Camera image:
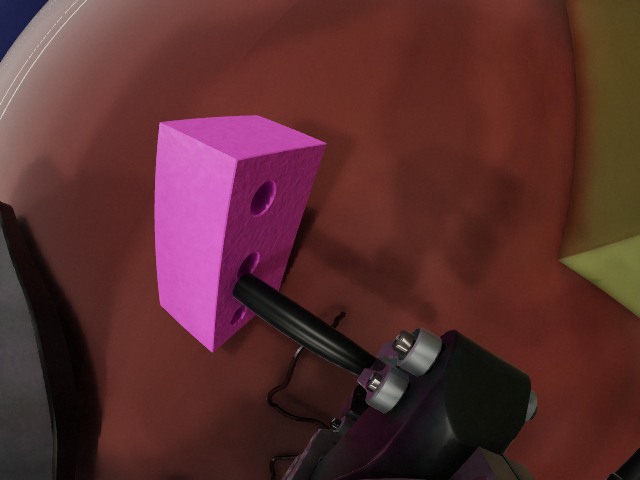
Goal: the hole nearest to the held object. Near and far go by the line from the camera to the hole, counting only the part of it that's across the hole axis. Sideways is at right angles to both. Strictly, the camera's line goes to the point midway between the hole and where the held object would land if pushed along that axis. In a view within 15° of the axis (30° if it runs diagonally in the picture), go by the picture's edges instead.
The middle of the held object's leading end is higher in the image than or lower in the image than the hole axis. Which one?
lower

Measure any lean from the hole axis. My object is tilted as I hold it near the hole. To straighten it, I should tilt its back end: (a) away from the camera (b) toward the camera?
b
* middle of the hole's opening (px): (248, 266)
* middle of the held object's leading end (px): (241, 284)
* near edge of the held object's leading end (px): (236, 281)
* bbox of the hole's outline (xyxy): [237, 251, 259, 281]
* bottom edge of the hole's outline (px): (238, 280)
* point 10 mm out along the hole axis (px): (260, 275)
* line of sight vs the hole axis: 66°
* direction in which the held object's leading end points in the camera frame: [-0.84, -0.50, 0.20]

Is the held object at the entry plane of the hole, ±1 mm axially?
yes
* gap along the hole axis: 0.7 mm
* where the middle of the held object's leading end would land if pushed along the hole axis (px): (240, 283)
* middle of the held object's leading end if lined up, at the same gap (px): (249, 267)
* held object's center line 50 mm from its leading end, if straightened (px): (305, 328)
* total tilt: 3°
